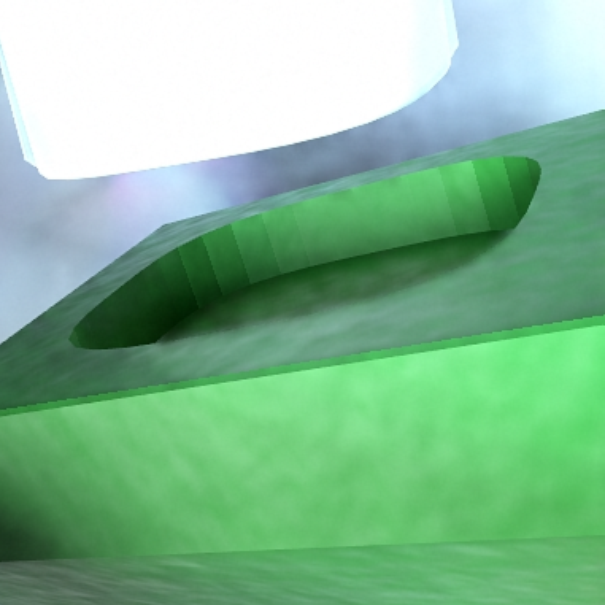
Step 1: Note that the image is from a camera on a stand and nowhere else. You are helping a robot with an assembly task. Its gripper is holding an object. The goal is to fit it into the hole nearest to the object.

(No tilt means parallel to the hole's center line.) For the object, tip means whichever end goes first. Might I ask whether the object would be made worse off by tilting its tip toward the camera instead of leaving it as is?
No
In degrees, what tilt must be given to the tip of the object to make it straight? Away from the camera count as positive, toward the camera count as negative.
-3°
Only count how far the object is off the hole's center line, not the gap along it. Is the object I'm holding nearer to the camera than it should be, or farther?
It's farther than it should be.
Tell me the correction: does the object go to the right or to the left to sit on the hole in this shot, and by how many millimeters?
To the right, 2.3 millimeters
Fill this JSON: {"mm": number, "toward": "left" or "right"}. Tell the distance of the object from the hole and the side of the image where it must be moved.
{"mm": 2.3, "toward": "right"}
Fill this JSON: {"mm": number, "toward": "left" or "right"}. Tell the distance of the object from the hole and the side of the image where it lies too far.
{"mm": 2.3, "toward": "left"}
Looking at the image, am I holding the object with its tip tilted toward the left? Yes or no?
Yes
